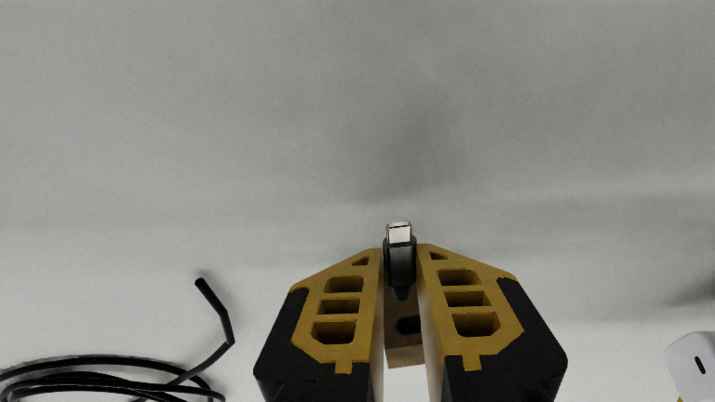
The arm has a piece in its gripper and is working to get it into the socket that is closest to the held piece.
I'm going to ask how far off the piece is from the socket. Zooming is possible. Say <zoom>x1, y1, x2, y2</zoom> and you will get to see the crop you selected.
<zoom>300, 210, 470, 380</zoom>
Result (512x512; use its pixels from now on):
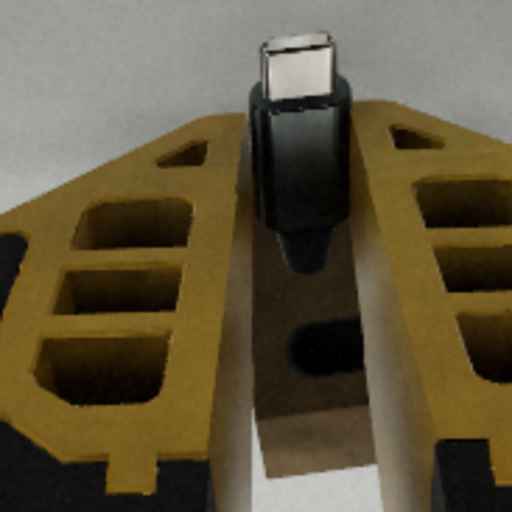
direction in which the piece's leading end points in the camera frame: [0.08, 0.80, 0.60]
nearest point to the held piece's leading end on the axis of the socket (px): (330, 255)
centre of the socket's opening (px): (336, 346)
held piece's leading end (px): (306, 260)
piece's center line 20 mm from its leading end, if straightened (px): (298, 179)
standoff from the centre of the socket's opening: 28.0 mm
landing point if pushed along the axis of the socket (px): (314, 351)
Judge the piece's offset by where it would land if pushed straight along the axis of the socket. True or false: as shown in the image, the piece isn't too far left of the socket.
False
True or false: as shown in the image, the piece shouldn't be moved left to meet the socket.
True
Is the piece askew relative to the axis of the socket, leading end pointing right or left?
left
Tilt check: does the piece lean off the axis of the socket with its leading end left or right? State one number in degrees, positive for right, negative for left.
-1.7
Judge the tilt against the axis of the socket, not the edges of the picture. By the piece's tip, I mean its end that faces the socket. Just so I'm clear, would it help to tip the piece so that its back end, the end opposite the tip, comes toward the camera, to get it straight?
Yes
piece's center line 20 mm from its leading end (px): (301, 139)
